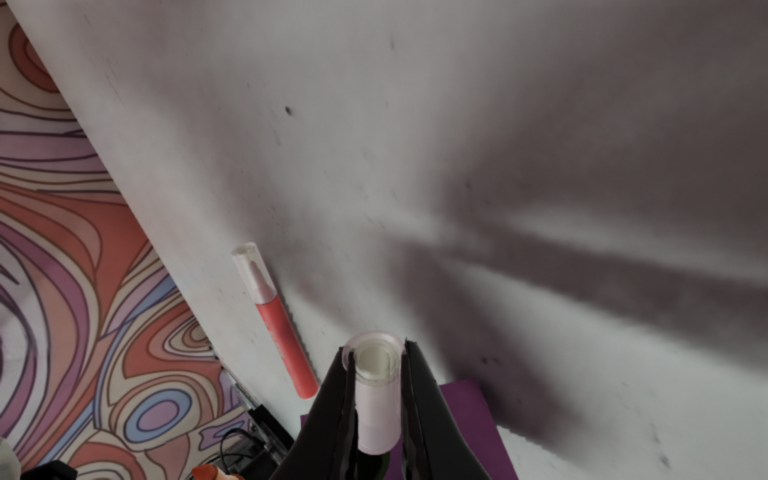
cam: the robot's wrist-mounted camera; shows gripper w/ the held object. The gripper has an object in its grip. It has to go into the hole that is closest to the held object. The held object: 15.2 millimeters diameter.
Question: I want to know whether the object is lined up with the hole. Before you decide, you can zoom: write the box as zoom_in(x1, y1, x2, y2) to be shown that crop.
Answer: zoom_in(230, 270, 440, 480)
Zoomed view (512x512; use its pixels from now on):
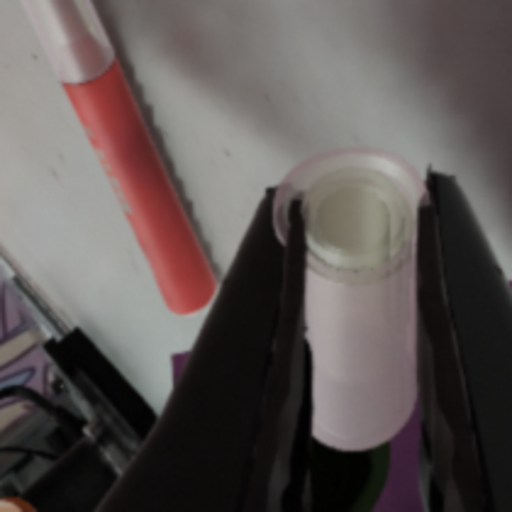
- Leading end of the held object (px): (354, 383)
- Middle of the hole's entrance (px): (306, 451)
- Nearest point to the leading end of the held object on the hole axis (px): (303, 425)
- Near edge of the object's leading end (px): (359, 451)
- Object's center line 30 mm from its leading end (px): (353, 245)
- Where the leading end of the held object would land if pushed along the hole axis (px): (354, 410)
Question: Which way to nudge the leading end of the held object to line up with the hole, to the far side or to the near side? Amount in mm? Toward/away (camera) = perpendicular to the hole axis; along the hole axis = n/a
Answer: Near side, 4 mm
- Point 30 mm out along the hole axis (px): (294, 343)
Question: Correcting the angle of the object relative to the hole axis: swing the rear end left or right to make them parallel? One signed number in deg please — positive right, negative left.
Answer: 0
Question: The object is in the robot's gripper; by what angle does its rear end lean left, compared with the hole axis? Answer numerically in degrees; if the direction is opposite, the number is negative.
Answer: 0
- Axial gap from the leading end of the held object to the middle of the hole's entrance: 8 mm
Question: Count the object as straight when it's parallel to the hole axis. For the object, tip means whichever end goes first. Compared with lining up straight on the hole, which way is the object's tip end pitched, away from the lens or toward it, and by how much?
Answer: Toward the lens, 3°
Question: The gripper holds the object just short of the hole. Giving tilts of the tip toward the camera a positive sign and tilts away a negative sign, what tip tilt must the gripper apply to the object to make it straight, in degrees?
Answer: -3°
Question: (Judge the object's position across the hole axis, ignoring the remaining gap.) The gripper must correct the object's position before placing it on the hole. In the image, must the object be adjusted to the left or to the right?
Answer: To the left
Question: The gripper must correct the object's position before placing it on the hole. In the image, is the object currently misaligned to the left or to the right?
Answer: To the right
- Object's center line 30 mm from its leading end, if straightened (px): (352, 258)
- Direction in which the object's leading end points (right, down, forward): [-0.01, 0.77, 0.64]
